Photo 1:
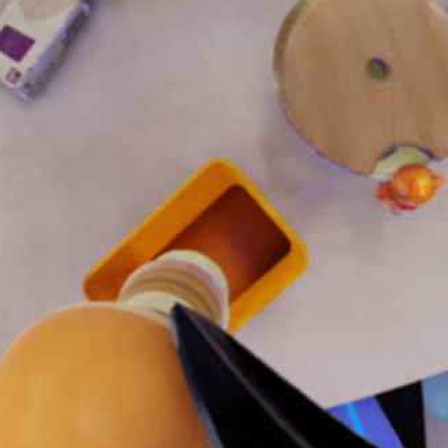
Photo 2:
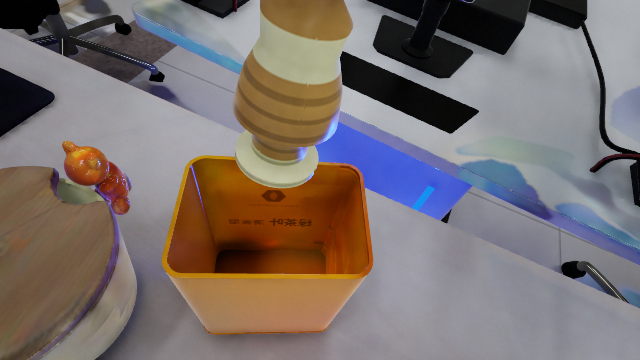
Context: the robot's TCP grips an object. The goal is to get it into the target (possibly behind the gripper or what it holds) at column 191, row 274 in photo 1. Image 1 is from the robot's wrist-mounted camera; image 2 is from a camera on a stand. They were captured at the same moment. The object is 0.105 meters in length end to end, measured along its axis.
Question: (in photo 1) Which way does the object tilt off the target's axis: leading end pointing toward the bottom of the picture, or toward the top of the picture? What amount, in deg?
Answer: Up, 9°
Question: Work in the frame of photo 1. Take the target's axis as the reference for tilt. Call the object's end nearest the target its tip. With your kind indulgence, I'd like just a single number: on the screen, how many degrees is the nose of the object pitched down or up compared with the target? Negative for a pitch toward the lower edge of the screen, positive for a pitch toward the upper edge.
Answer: +9°
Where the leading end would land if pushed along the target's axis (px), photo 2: [274, 204]
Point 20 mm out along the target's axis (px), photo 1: [183, 280]
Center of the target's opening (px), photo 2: [275, 212]
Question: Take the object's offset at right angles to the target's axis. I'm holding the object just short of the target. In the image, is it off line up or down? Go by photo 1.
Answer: down
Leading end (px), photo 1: [184, 292]
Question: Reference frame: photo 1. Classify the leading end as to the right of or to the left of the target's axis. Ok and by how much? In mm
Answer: Right, 3 mm
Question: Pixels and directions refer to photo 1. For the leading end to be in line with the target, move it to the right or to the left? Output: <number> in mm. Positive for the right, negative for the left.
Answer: -3
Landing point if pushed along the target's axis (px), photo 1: [199, 280]
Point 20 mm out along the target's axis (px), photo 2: [277, 187]
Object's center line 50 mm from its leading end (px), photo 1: [148, 351]
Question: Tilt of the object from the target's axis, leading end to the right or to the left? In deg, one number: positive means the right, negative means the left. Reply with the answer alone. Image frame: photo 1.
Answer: 0
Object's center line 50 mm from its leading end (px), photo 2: [306, 20]
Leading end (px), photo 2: [277, 156]
